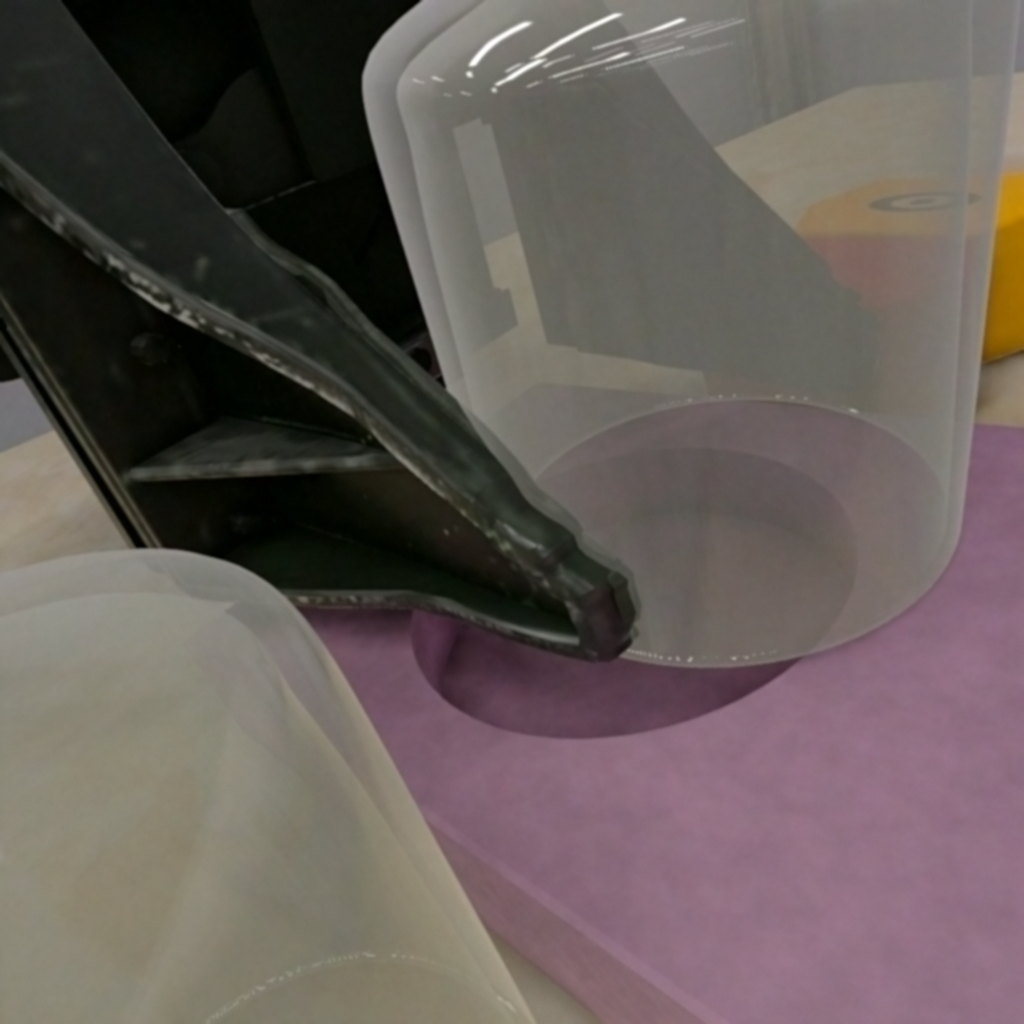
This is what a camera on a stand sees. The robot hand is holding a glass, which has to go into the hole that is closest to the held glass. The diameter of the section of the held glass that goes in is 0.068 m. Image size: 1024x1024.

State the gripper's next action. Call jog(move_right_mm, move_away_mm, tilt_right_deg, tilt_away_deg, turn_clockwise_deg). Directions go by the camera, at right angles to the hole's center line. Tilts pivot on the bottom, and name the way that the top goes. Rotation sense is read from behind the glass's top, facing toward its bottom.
jog(-16.2, -3.9, -5, 3, 0)
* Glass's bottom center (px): [712, 505]
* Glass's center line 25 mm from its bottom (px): [696, 360]
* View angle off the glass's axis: 54°
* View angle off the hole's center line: 54°
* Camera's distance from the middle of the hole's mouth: 12.9 cm
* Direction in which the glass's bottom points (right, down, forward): [0.22, 0.80, 0.56]
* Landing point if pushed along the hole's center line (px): [716, 526]
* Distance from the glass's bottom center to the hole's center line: 16.6 mm
